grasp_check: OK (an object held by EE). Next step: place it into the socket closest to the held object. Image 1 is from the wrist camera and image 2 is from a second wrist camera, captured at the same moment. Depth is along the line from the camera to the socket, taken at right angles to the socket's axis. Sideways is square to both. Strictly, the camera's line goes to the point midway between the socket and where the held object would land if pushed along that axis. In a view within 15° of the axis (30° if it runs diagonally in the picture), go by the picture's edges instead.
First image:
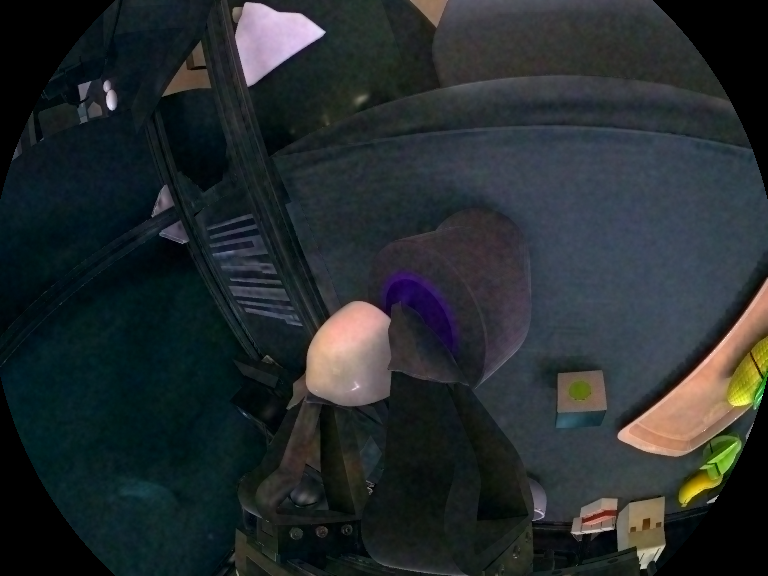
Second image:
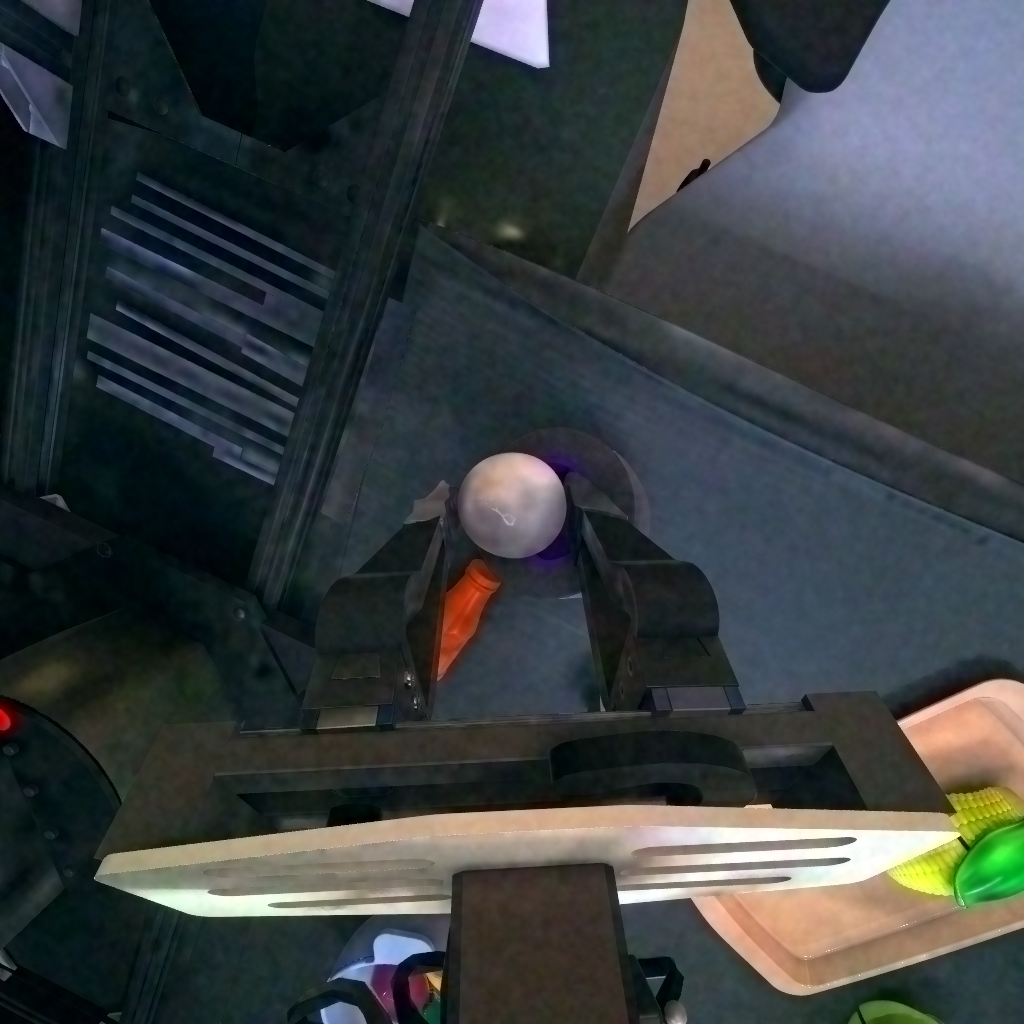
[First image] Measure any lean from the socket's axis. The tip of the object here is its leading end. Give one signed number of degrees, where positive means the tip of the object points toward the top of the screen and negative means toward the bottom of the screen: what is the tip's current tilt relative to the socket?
6.0
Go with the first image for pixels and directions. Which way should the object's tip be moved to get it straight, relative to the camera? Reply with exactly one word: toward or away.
toward
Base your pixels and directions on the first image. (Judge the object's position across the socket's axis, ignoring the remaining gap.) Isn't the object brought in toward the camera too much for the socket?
No
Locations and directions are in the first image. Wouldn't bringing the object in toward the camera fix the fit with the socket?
Yes
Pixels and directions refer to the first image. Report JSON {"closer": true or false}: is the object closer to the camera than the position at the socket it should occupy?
{"closer": false}
